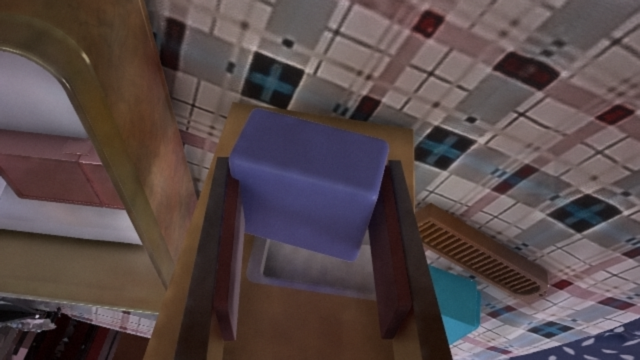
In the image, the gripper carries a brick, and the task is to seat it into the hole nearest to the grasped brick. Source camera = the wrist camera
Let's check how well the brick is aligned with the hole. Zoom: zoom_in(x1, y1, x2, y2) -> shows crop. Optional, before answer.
zoom_in(100, 30, 430, 360)
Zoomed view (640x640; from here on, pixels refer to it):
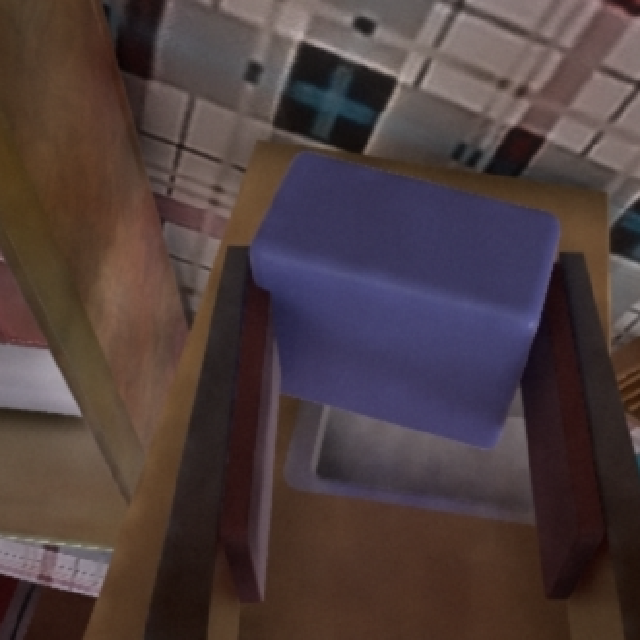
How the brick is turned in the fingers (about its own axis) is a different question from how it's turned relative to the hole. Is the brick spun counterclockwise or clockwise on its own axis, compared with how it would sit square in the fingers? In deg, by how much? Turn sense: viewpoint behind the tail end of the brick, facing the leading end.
17 degrees clockwise
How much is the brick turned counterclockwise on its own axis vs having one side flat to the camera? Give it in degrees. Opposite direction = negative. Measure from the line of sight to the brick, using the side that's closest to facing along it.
-11
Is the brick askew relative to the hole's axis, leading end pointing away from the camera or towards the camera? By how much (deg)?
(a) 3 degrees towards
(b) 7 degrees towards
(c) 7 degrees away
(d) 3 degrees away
d
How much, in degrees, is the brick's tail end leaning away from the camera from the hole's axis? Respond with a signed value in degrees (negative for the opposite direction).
-3
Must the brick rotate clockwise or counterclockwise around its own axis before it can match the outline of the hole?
Counterclockwise
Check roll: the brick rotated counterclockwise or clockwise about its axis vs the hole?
Clockwise
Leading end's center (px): [396, 374]
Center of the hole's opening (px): [439, 433]
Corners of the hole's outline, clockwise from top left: [333, 360], [559, 394], [556, 514], [308, 477]
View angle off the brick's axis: 29 degrees
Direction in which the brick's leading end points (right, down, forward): [-0.07, 0.56, 0.82]
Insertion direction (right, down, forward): [-0.09, 0.61, 0.79]
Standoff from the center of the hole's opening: 18.1 mm
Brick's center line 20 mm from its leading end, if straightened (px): [404, 304]
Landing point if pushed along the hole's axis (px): [390, 426]
